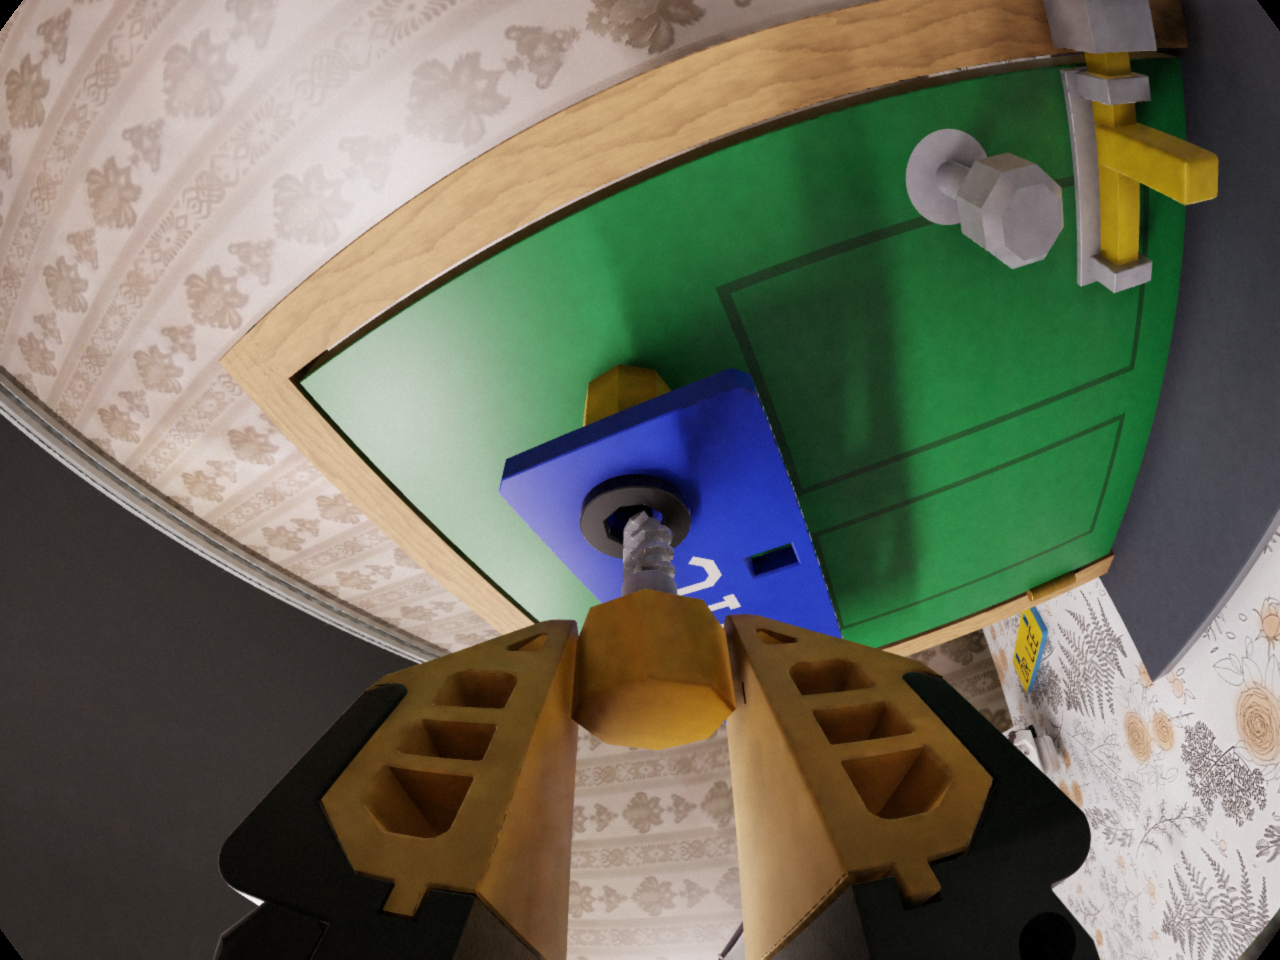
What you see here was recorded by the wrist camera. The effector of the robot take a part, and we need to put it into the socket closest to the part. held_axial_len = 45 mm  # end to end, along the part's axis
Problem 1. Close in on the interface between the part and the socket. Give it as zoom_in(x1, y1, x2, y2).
zoom_in(510, 410, 790, 690)
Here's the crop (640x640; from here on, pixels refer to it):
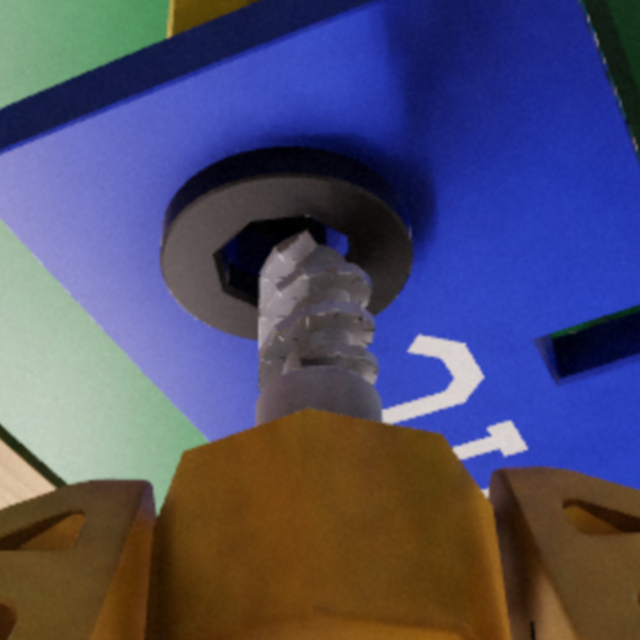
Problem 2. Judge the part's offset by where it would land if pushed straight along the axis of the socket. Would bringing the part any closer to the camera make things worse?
Yes
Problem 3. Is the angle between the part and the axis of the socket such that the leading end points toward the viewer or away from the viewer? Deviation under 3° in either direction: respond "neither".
Away
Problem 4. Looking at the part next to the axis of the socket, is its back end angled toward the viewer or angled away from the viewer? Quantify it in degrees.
Toward, 6.3°
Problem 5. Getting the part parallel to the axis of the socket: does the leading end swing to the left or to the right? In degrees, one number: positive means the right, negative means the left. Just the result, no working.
-0.9
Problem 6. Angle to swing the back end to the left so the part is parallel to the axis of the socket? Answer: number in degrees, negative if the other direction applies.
-0.9
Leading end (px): [314, 266]
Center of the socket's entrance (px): [286, 266]
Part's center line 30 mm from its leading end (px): [322, 532]
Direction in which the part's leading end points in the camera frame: [-0.01, -0.60, 0.80]
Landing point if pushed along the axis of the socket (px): [313, 254]
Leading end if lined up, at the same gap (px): [286, 278]
